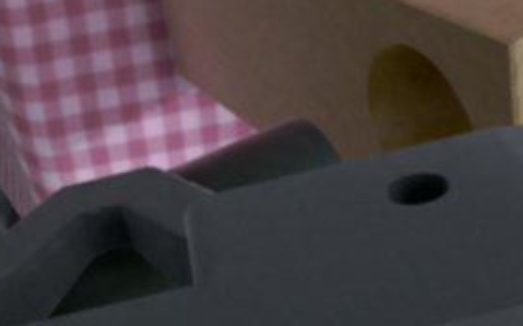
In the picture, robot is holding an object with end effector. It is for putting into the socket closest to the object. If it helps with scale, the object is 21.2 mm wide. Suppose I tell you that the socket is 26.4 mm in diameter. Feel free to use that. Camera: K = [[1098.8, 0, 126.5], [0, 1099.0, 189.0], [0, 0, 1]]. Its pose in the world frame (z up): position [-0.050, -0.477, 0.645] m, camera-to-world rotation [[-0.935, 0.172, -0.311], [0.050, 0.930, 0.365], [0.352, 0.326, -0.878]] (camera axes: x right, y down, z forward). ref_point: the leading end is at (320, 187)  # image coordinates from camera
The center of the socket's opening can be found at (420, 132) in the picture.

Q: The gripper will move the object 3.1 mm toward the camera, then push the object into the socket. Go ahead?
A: Yes. It's already straight, so go ahead.
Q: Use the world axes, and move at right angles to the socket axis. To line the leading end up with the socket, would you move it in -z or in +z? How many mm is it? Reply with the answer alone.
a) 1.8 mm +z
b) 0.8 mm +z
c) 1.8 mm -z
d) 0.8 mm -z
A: a
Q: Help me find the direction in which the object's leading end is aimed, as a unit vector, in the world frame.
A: [-0.97, -0.22, -0.01]
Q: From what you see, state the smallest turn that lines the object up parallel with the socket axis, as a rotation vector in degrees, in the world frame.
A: [0, 1, -1]
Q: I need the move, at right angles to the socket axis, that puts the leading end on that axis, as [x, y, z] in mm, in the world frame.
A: [0.6, -2.9, 1.8]
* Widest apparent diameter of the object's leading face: 152 px
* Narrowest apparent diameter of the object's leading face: 59 px
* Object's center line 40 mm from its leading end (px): (60, 303)
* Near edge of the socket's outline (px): (466, 112)
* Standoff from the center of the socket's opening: 15.8 mm
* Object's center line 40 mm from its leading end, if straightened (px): (57, 297)
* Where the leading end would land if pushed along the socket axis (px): (415, 147)
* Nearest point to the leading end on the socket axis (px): (323, 173)
